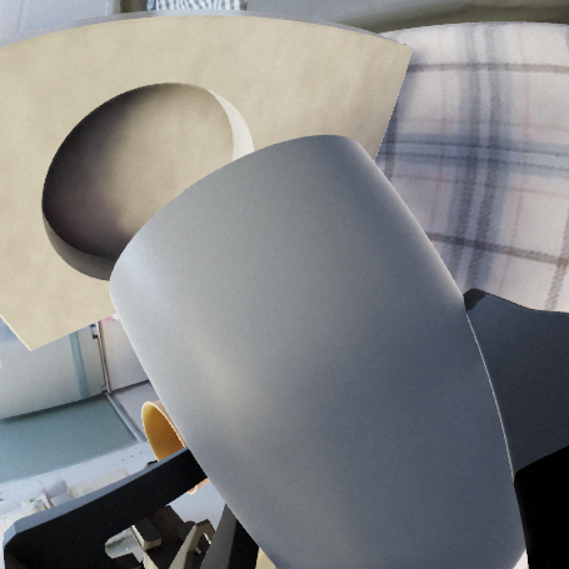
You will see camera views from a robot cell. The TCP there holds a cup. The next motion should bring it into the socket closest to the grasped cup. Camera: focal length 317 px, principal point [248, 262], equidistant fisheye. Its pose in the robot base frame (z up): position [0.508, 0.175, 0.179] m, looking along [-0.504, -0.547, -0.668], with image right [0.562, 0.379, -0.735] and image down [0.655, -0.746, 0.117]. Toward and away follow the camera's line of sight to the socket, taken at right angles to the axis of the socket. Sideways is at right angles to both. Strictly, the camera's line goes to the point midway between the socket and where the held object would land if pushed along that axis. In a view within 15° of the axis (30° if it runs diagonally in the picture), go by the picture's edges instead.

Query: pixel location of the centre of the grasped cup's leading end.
[247, 240]

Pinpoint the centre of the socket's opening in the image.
[158, 197]

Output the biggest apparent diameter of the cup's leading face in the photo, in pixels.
293 px

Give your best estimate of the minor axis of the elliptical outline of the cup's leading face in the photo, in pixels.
110 px

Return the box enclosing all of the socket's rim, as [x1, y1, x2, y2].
[41, 83, 253, 281]

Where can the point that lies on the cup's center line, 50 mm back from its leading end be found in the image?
[350, 412]

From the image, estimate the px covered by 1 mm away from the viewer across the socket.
2.4

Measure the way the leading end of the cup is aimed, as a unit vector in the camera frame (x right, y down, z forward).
[-0.49, -0.83, 0.26]

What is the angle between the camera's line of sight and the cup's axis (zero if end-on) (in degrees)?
71 degrees

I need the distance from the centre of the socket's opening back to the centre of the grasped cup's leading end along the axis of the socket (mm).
33.1 mm

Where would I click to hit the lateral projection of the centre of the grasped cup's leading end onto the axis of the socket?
[209, 267]

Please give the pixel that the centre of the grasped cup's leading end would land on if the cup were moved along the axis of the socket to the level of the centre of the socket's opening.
[188, 176]

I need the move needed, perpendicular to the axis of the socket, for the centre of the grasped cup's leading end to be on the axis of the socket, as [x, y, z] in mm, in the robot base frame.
[0.0, -7.8, 8.7]

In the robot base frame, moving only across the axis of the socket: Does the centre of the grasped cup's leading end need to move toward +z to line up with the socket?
Yes

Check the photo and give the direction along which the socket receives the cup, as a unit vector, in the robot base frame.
[-1.00, 0.00, 0.00]

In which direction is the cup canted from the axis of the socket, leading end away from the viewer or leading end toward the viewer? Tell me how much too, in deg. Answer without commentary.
Toward, 15 degrees

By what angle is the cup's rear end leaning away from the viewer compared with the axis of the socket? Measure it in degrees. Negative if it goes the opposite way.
15
